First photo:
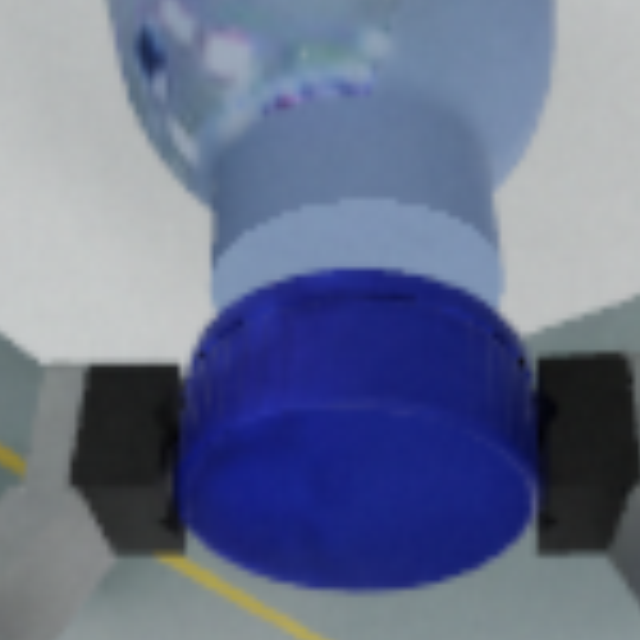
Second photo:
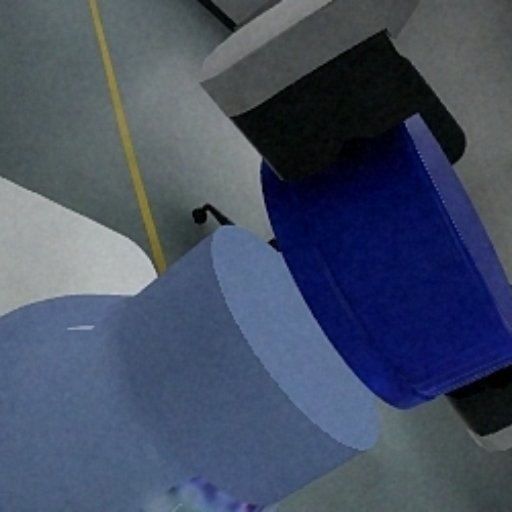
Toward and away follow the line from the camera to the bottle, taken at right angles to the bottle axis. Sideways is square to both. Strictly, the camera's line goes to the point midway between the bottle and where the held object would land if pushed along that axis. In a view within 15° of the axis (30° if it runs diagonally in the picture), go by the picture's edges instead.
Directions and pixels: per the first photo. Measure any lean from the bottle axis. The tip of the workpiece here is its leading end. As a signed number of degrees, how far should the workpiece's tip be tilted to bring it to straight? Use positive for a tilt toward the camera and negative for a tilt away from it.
+7°
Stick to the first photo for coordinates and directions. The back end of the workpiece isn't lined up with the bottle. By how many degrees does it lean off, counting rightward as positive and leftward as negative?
-4°
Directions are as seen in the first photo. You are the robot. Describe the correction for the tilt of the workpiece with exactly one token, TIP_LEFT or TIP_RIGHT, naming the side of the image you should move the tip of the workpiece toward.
TIP_LEFT
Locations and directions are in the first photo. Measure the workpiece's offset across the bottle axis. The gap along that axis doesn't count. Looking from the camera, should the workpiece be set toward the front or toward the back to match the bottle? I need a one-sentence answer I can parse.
It should be set toward the front.
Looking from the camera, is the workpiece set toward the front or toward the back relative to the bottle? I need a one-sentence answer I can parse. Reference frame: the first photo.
It is set toward the back.
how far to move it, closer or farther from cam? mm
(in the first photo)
closer, 6.7 mm
